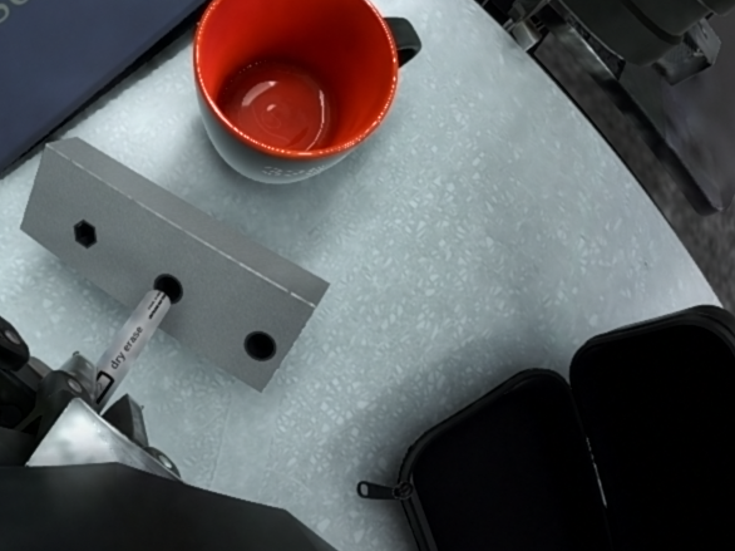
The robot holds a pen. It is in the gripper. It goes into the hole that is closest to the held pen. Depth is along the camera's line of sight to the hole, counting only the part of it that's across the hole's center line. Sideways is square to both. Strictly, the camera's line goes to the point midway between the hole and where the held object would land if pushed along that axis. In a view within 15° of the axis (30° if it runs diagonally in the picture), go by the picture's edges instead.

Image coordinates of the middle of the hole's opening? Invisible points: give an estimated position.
(168, 289)
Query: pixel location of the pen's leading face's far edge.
(150, 306)
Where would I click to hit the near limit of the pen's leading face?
(166, 294)
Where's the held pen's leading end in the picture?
(158, 300)
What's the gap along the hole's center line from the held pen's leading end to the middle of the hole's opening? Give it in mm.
14.8 mm
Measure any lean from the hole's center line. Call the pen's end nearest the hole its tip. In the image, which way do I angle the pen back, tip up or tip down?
Tip down
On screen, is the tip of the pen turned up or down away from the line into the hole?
up
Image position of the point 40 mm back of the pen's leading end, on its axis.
(112, 367)
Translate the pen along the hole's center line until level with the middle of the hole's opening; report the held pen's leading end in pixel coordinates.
(176, 286)
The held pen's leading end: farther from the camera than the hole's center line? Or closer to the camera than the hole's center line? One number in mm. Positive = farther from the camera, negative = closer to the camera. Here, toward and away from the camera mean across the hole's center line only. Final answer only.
-4.1
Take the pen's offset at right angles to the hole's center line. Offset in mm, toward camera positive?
4.1 mm
